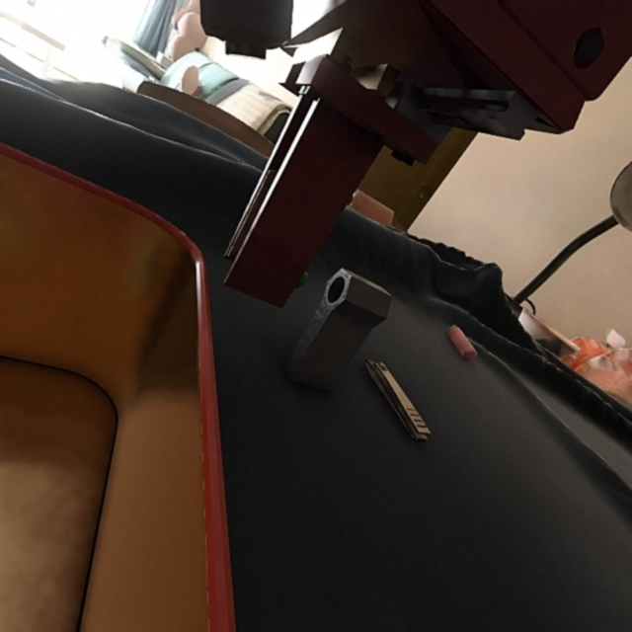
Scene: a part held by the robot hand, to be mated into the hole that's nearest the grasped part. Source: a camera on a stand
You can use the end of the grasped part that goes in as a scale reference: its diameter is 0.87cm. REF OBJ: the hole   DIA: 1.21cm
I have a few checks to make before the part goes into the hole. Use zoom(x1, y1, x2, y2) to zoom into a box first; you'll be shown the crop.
zoom(270, 240, 370, 340)
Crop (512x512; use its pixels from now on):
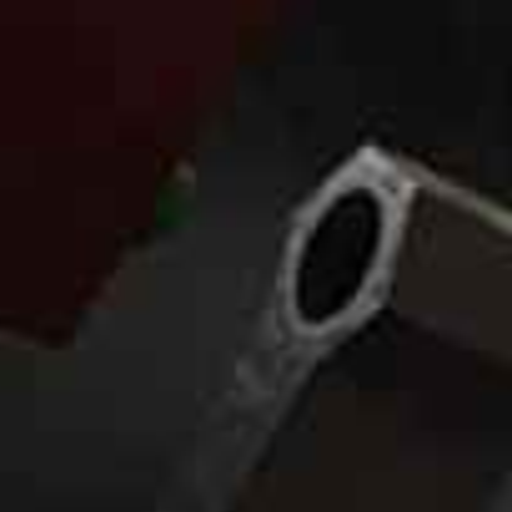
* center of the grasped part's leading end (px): [187, 212]
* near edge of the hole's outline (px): [370, 270]
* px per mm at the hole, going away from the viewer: 5.9
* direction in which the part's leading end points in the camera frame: [0.88, 0.24, 0.41]
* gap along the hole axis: 12 mm
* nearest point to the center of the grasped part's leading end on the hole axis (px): [216, 198]

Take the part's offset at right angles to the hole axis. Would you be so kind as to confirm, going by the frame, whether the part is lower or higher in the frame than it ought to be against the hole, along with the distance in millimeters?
Lower, 2 mm

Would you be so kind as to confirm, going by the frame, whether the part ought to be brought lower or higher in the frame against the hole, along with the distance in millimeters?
Higher, 2 mm

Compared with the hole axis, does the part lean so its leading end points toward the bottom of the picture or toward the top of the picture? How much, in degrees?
6.5 deg up

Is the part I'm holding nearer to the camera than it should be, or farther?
It's farther than it should be.

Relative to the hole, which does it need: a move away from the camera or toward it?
toward

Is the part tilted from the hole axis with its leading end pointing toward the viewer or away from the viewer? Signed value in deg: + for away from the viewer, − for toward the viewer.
-3.6
